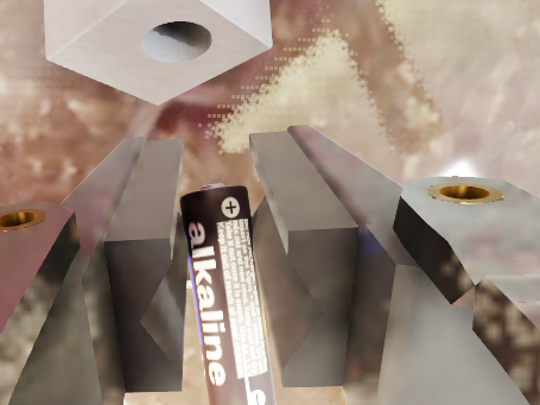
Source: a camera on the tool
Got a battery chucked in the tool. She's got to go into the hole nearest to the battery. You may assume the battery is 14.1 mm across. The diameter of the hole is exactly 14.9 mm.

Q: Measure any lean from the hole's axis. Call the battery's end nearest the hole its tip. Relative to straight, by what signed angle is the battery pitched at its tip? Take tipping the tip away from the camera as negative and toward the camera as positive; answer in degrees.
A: +10°
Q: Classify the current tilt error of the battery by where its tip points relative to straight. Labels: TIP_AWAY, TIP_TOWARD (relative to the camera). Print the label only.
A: TIP_TOWARD
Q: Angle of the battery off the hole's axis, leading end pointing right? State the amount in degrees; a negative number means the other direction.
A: -5
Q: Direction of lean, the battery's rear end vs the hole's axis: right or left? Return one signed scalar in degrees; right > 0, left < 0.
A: 5
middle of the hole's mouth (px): (176, 43)
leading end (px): (211, 185)
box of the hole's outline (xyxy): [141, 21, 212, 62]
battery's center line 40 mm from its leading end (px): (238, 374)
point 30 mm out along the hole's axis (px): (184, 183)
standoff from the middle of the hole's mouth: 30.7 mm
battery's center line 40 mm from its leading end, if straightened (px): (224, 381)
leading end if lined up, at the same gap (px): (185, 186)
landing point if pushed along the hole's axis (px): (202, 42)
